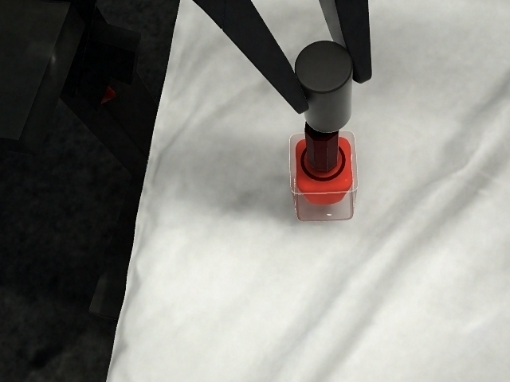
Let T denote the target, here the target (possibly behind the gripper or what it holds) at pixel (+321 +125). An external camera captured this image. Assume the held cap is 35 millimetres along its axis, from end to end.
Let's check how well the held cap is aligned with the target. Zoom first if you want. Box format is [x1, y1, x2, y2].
[260, 10, 420, 170]
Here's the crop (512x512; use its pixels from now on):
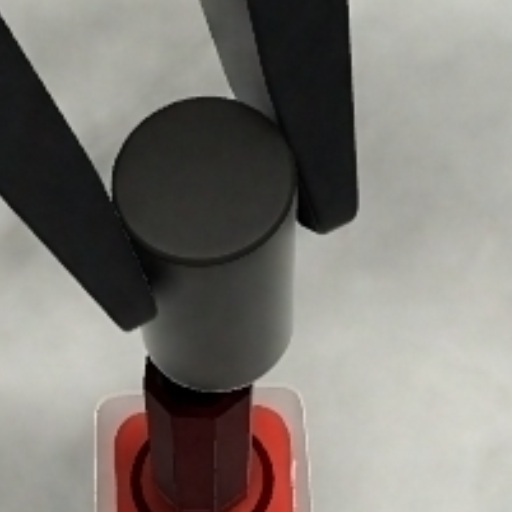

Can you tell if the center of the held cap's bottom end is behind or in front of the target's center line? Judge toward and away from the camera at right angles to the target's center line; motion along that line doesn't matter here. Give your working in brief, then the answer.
Leading end at (217,320), target at (198,368)
Gap along the axis ≈ 3.9 mm
Pushed straight on, it lands at (217,336)
Its miss has a component of 31.4 px away from the viewer
Scale that way ≈ 8.06 px/mm
Offset = 31.4 / 8.06 = 3.9 mm
So: behind

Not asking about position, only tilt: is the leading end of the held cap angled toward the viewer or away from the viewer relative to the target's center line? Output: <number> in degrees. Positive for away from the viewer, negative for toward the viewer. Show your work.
If it were straight, the held cap would be seen about 28° from end-on
It's seen about 22° from end-on
Its top leans 28 - 22 = 6° toward the viewer, so its leading end points away from the viewer
So: 6

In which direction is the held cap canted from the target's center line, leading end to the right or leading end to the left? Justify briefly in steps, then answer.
Leading end at (217,320)
30 mm back along its center line: (204,200)
If it were straight, that would be at (216,169)
The difference has a component of 11.8 px to the left
At about 10.81 px/mm, that's 11.8 / 10.81 = 1.1 mm
Its top leans asin(1.1 / 30) = 2° that way, so its leading end points to the right
So: right

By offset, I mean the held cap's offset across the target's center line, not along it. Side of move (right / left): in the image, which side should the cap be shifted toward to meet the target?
Left
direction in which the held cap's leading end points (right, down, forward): [0.17, 0.23, 0.96]
